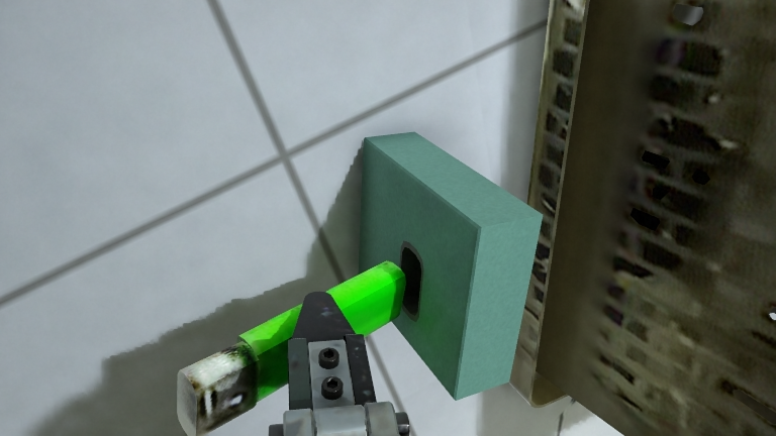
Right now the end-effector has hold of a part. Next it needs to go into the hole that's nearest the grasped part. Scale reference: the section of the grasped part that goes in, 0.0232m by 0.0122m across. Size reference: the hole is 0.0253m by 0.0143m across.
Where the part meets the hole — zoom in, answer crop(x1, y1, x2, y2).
crop(200, 116, 520, 436)
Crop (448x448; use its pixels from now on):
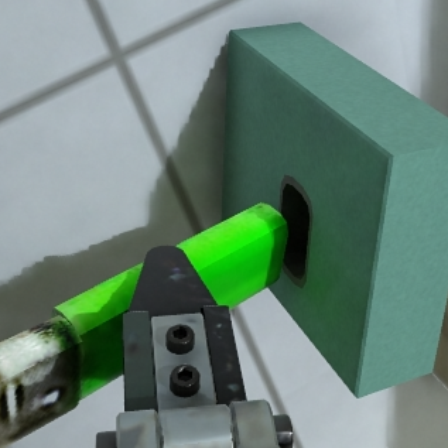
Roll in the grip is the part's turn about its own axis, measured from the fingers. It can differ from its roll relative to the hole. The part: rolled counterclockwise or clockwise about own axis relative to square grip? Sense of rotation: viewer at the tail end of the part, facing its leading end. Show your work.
Across its leading end, its midline runs from [252, 230] to [283, 256]
Square in the fingers, that would run from [252, 232] to [284, 254]
So it's rolled about 6° clockwise
Answer: Clockwise
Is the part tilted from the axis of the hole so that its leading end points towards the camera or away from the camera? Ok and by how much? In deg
13° away
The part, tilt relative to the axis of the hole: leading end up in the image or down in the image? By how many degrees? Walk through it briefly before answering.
Leading end at [268, 243]
50 mm back along its center line: [106, 327]
If it were straight, that would be at [79, 289]
The difference has a component of 42.6 px down in the image
At about 4.41 px/mm, that's 42.6 / 4.41 = 9.7 mm
Its tail end leans asin(9.7 / 50) = 11° that way, so its leading end points up in the image
Answer: 11° up
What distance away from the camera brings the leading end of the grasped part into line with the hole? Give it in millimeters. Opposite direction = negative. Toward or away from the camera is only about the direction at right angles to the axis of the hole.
-5.0
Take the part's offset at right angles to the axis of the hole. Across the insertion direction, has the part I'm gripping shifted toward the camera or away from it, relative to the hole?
It has shifted away from the camera.
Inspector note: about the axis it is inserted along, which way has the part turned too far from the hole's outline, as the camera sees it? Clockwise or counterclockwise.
clockwise
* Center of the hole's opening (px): [293, 231]
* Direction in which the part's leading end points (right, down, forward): [0.72, -0.30, 0.62]
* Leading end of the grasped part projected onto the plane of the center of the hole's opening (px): [286, 238]
